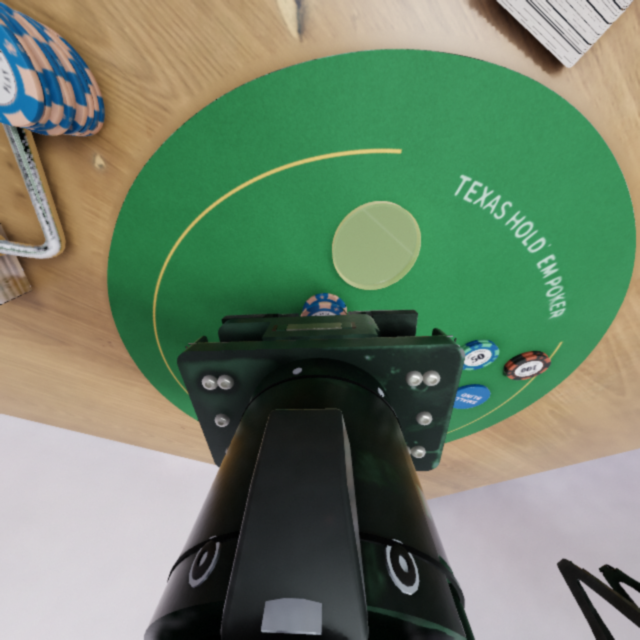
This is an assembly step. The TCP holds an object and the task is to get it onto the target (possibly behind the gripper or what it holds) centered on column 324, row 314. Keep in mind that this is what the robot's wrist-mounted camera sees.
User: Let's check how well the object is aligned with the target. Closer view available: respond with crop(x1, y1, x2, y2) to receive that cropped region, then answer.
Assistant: crop(280, 240, 380, 340)
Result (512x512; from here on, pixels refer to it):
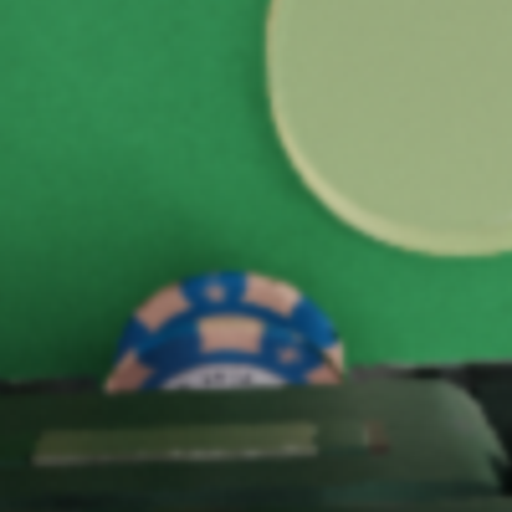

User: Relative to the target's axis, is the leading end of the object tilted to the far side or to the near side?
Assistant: Near side

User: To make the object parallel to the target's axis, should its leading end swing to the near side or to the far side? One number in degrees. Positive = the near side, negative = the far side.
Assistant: -6

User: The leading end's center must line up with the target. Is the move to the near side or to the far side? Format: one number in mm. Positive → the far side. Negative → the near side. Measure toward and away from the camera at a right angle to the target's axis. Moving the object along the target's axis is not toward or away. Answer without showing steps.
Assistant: 3.2

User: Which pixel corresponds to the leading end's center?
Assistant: (226, 411)

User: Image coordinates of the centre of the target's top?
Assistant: (228, 378)

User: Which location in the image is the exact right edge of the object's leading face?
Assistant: (350, 410)

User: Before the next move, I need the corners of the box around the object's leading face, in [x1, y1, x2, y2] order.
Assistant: [104, 315, 350, 493]

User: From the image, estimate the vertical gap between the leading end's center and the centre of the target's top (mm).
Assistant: 13.2 mm

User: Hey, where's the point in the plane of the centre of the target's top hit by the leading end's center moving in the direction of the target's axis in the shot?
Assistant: (226, 363)
